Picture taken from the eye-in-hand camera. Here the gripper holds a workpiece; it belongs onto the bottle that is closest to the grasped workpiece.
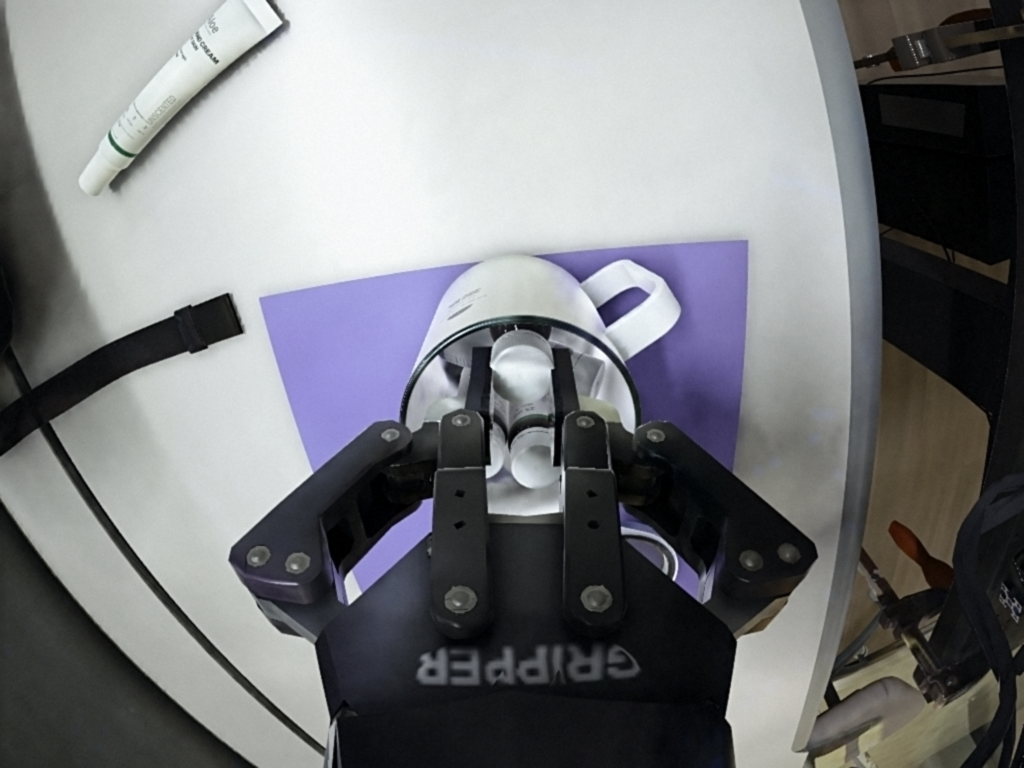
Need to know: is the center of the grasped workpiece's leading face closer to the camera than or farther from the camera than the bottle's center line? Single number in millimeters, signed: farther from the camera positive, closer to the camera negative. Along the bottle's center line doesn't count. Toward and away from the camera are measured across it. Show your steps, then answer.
Leading end at (521, 358), bottle at (521, 335)
Gap along the axis ≈ 10.8 mm
Pushed straight on, it lands at (520, 347)
Its miss has a component of 11.9 px farther from the camera
Scale that way ≈ 2.61 px/mm
Offset = 11.9 / 2.61 = 4.6 mm
So: 4.6
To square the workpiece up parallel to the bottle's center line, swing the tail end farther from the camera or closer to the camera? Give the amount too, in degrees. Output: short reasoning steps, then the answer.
Leading end at (521, 358)
10 mm back along its center line: (521, 371)
If it were straight, that would be at (522, 370)
The difference has a component of 0.3 px farther from the camera
At about 2.82 px/mm, that's 0.3 / 2.82 = 0.1 mm
Its tail end leans asin(0.1 / 10) = 1° that way, so its leading end points closer to the camera
So: 1° closer
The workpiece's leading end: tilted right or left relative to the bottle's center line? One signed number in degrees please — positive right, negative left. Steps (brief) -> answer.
Leading end at (521, 358)
10 mm back along its center line: (521, 371)
If it were straight, that would be at (522, 370)
The difference has a component of 0.4 px left
At about 3.09 px/mm, that's 0.4 / 3.09 = 0.1 mm
Its tail end leans asin(0.1 / 10) = 1° that way, so its leading end points right
So: 1
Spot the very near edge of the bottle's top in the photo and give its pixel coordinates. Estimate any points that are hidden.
(519, 313)
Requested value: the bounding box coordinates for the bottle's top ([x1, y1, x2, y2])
[499, 313, 544, 356]
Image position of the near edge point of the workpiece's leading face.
(519, 329)
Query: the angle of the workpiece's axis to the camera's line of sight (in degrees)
24
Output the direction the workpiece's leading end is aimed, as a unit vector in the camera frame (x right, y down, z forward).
[0.00, -0.44, 0.90]
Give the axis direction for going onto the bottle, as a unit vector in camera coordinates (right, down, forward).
[-0.01, -0.43, 0.90]
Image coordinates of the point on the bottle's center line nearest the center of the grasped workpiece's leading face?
(522, 346)
